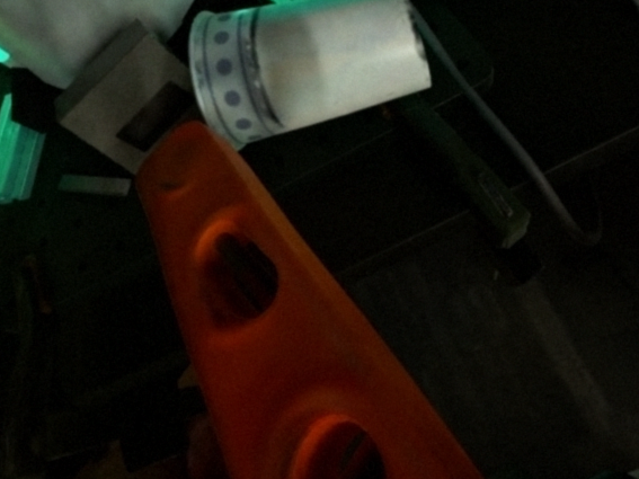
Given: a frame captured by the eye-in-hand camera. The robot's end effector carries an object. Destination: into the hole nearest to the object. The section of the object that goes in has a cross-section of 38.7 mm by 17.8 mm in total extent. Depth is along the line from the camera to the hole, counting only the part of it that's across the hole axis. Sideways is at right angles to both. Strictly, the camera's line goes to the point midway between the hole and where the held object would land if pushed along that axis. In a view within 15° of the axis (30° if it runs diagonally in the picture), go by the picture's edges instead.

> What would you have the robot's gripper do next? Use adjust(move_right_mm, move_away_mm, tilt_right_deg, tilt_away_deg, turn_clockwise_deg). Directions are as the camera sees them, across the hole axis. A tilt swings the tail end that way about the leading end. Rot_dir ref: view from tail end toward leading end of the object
adjust(-0.3, 0.5, 1, -1, -2)
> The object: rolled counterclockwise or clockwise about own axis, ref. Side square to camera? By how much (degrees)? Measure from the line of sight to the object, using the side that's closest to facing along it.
counterclockwise, 19°
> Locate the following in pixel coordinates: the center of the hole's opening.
[157, 117]
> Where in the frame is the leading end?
[176, 150]
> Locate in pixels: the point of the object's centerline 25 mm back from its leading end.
[193, 183]
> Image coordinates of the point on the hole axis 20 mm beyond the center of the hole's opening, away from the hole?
[167, 135]
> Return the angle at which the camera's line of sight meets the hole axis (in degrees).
30°
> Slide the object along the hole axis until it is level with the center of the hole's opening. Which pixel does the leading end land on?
[157, 115]
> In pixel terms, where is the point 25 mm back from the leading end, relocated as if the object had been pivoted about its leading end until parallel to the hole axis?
[194, 182]
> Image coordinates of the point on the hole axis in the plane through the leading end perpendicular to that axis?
[176, 151]
